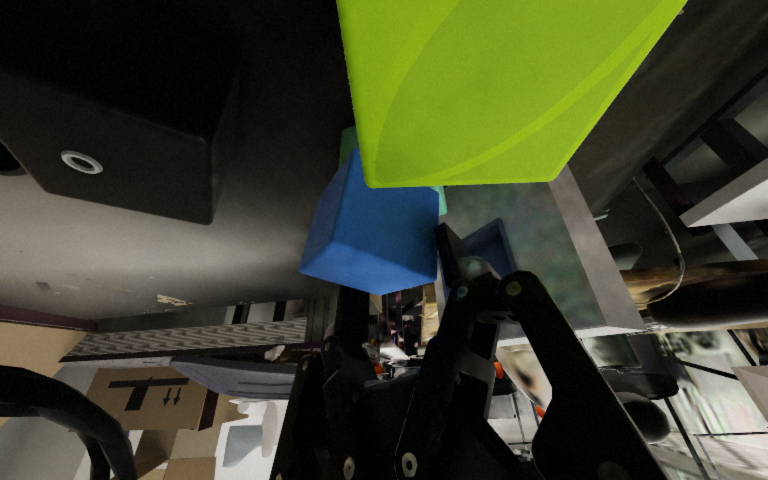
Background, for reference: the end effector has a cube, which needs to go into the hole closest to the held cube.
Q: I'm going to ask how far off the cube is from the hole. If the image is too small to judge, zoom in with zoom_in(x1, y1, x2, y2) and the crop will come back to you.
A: zoom_in(240, 110, 610, 480)
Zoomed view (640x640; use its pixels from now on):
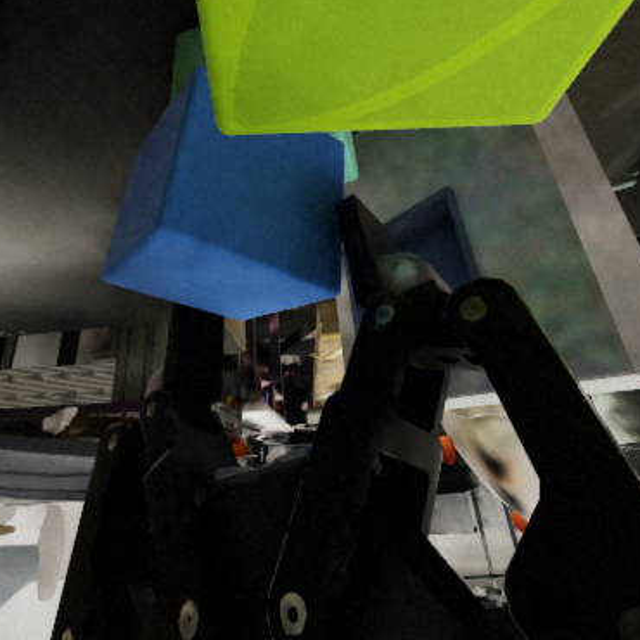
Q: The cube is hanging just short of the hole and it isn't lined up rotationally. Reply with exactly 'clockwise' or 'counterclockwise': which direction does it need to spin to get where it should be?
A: counterclockwise
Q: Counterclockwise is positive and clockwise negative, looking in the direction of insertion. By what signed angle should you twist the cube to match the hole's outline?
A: +6°
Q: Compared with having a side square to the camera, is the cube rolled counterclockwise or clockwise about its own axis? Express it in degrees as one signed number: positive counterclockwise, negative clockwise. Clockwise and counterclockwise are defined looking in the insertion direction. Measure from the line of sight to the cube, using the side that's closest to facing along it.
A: 28
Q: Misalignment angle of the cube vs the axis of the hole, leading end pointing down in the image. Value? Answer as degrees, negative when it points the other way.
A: 8
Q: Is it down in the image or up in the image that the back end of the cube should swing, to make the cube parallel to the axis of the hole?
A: Down
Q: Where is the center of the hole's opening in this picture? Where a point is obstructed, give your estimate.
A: [404, 288]
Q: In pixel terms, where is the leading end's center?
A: [291, 238]
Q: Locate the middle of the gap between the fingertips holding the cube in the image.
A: [270, 248]
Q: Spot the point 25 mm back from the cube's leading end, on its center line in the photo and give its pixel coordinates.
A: [233, 215]
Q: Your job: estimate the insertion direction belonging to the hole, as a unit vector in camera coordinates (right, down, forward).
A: [0.89, 0.20, 0.41]
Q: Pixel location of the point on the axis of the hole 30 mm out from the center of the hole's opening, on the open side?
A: [348, 278]
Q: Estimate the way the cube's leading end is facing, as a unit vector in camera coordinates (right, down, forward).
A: [0.85, 0.33, 0.41]
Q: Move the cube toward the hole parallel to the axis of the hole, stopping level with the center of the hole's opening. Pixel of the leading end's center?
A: [411, 264]
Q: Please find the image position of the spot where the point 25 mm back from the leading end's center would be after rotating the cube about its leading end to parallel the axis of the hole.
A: [230, 225]
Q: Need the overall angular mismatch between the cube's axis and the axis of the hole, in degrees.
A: 8
